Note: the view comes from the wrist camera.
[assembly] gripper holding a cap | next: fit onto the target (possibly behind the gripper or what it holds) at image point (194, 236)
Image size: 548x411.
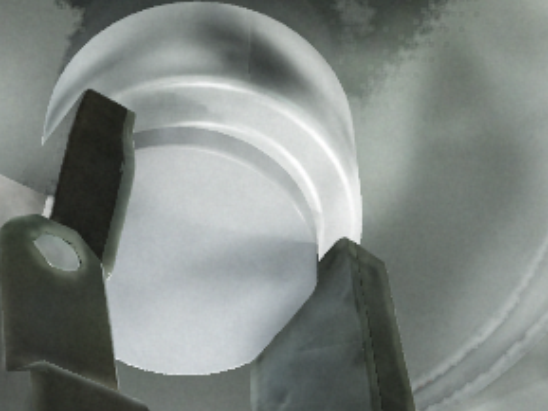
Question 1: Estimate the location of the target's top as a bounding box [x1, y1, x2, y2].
[71, 128, 317, 338]
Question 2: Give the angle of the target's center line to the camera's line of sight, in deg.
32°
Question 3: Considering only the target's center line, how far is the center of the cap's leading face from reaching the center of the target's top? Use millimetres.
5 mm
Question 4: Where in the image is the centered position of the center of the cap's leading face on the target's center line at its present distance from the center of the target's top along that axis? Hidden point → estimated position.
(193, 258)
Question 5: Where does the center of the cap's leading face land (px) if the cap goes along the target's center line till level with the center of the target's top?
(184, 219)
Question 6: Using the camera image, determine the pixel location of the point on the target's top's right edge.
(317, 243)
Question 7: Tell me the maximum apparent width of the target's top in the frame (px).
245 px
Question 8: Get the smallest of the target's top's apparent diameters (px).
208 px
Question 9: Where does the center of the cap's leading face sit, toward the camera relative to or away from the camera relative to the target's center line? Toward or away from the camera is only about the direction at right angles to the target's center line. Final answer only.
Toward
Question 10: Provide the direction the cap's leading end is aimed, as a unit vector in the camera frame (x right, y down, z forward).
[0.06, -0.40, 0.92]
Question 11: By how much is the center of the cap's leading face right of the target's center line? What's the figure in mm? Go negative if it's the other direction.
-1
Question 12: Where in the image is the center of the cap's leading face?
(183, 240)
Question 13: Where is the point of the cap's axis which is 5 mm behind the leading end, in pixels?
(180, 263)
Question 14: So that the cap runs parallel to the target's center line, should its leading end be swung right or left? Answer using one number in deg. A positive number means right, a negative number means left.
-1
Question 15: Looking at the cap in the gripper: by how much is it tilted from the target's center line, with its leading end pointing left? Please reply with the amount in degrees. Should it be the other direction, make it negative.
-1
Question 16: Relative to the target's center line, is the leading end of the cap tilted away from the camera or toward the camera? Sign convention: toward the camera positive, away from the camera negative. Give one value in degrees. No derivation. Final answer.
1
